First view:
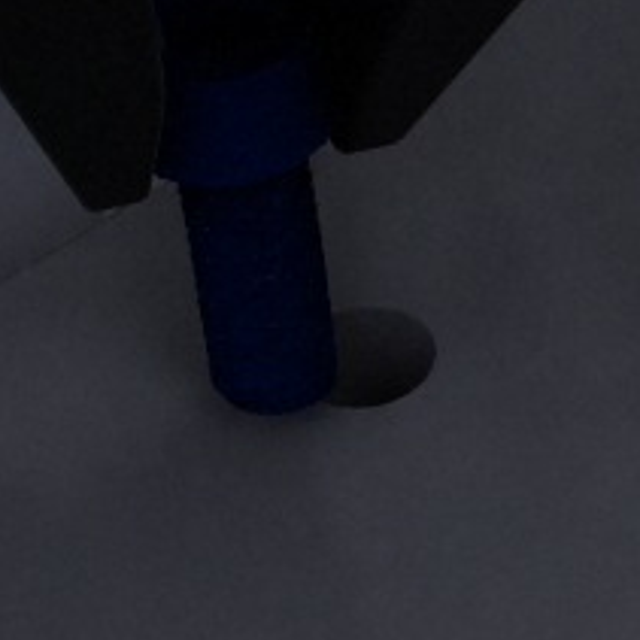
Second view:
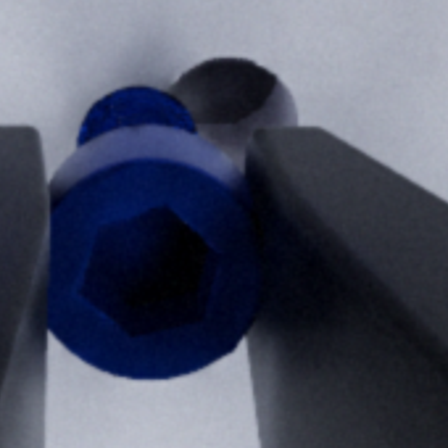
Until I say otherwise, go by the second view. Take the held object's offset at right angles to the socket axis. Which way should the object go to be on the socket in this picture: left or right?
right
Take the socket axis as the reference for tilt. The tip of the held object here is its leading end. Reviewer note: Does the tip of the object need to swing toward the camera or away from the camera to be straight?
The tip needs to swing 4° toward the camera.
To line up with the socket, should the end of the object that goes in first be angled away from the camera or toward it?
toward
